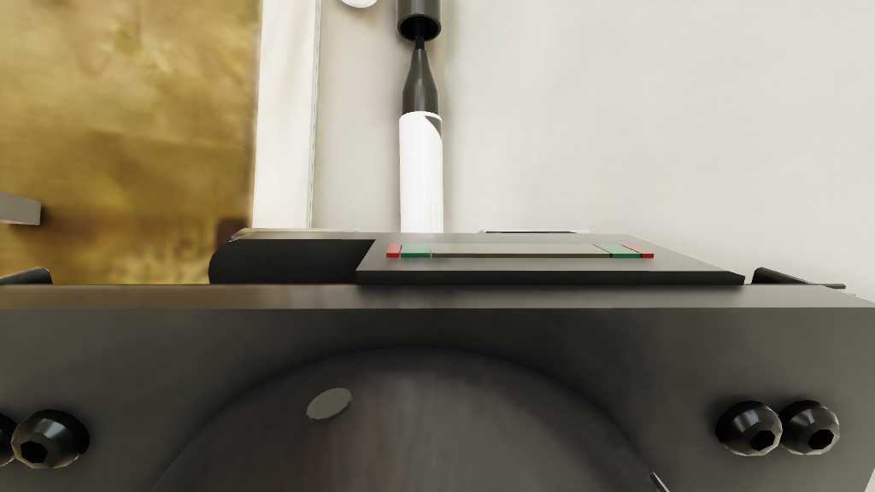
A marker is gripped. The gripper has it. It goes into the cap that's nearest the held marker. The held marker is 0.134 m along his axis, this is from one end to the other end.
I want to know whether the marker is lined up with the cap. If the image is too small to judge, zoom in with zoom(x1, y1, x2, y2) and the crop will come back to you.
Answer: zoom(350, 0, 460, 110)
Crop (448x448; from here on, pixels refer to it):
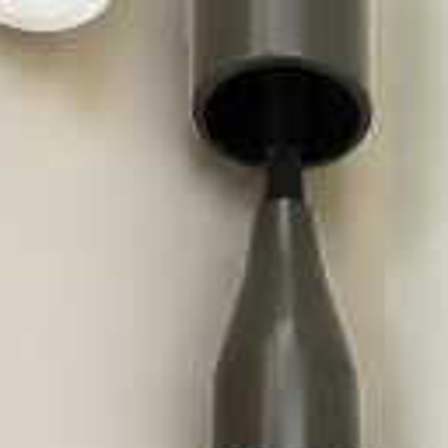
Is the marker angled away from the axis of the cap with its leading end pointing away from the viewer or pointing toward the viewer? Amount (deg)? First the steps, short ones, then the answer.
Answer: If it were straight, the marker would be seen about 58° from end-on
It's seen about 57° from end-on
Its rear end leans 58 - 57 = 1° toward the viewer, so its leading end points away from the viewer
Final answer: 1° away
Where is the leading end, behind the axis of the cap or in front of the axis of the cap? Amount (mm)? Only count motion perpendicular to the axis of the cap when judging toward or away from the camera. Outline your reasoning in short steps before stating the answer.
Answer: Leading end at (283, 144), cap at (282, 118)
Gap along the axis ≈ 0.8 mm
Pushed straight in, it lands at (282, 136)
Its miss has a component of 18.1 px away from the viewer
Scale that way ≈ 6.39 px/mm
Offset = 18.1 / 6.39 = 2.8 mm
Final answer: 2.8 mm behind
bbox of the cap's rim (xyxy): [204, 66, 360, 164]
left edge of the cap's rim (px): (203, 117)
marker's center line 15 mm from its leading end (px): (285, 293)
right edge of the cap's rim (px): (360, 119)
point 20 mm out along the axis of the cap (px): (285, 323)
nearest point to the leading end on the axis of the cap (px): (282, 126)
